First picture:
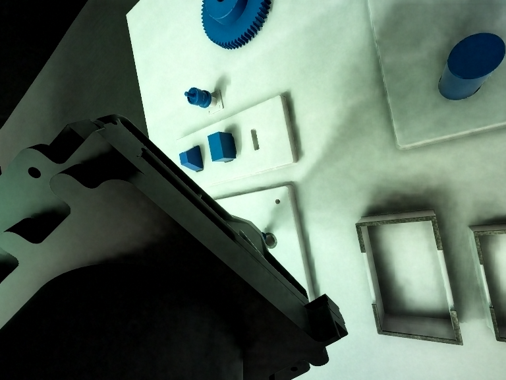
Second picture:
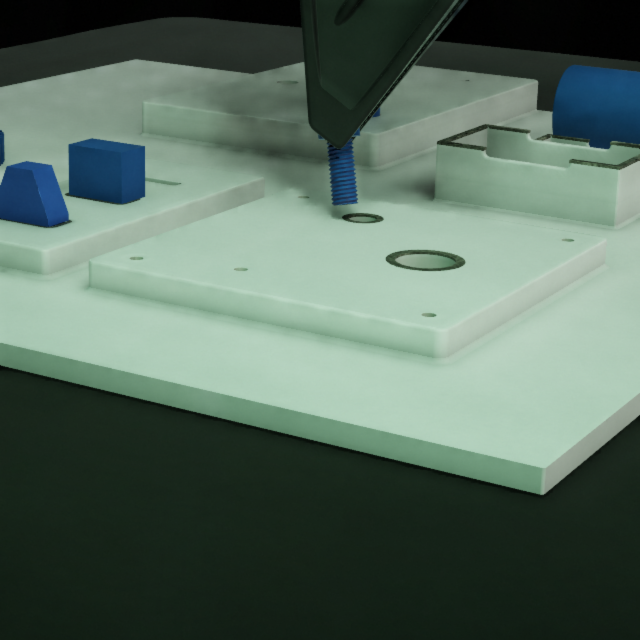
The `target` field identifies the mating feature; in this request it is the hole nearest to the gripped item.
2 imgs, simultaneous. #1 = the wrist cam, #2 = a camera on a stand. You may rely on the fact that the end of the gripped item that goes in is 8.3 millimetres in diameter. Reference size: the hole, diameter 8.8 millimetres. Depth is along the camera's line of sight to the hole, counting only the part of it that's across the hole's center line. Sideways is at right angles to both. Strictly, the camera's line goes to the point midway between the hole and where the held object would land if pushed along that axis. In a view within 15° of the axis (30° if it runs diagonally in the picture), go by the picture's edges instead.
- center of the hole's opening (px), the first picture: x=269, y=240
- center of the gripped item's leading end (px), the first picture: x=261, y=237
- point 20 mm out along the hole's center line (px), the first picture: x=256, y=247
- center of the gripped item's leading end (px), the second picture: x=345, y=204
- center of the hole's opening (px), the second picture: x=362, y=218
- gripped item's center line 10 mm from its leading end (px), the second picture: x=342, y=171
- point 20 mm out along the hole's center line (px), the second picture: x=365, y=153
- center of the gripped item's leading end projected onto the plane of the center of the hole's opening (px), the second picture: x=344, y=218
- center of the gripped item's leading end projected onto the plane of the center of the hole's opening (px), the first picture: x=264, y=235
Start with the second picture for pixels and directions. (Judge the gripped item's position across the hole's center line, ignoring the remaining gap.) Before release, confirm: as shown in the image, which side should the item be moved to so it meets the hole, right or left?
Right
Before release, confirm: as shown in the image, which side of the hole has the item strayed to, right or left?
Left
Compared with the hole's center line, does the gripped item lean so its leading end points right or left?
right
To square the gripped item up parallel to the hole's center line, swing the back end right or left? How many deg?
8 deg right
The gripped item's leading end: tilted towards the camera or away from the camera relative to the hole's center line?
towards
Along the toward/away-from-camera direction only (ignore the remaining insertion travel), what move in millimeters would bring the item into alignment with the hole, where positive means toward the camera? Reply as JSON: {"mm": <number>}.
{"mm": -2}
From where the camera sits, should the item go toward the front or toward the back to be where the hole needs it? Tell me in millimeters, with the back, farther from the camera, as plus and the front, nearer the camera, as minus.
+2 mm
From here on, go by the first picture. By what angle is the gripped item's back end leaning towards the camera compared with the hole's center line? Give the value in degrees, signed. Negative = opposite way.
12
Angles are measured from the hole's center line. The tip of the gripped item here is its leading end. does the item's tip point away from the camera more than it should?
yes
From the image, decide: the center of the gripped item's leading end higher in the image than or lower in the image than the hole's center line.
higher
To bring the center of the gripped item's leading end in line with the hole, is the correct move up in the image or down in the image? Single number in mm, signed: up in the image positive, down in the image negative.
-5
